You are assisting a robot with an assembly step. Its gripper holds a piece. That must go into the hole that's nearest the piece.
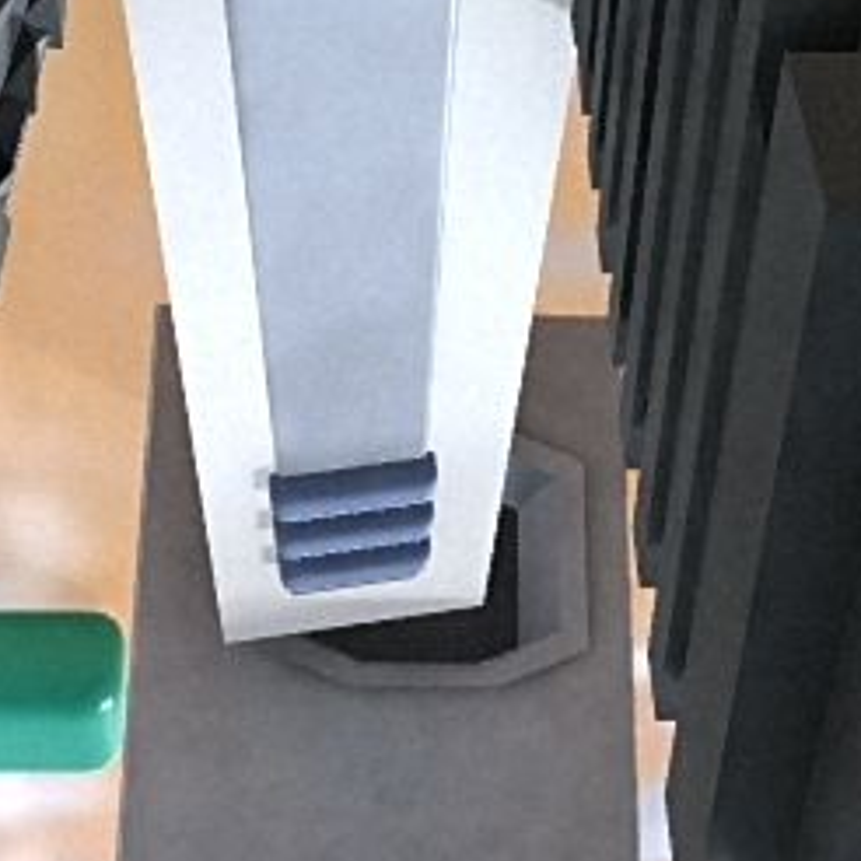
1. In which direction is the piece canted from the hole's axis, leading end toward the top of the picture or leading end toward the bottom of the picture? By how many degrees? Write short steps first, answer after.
Leading end at x=346, y=554
50 mm back along its center line: x=338, y=263
If it were straight, that would be at x=402, y=461
The difference has a component of 200.4 px toward the top of the picture
At about 19.51 px/mm, that's 200.4 / 19.51 = 10.3 mm
Its back end leans asin(10.3 / 50) = 12° that way, so its leading end points toward the bottom of the picture
Answer: 12° down
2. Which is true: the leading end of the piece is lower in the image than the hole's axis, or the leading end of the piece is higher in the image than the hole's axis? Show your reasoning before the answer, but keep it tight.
Leading end at x=346, y=554, hole at x=424, y=551
Gap along the axis ≈ 4.0 mm
Pushed straight in, it lands at x=343, y=559
Its miss has a component of 9.6 px toward the bottom of the picture
Scale that way ≈ 13.84 px/mm
Offset = 9.6 / 13.84 = 0.7 mm
Answer: lower
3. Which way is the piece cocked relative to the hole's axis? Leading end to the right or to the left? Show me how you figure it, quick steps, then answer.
Leading end at x=346, y=554
50 mm back along its center line: x=338, y=263
If it were straight, that would be at x=402, y=461
The difference has a component of 64.8 px to the left
At about 19.13 px/mm, that's 64.8 / 19.13 = 3.4 mm
Its back end leans asin(3.4 / 50) = 4° that way, so its leading end points to the right
Answer: right
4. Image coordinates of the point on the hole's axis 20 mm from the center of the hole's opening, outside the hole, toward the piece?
x=452, y=522
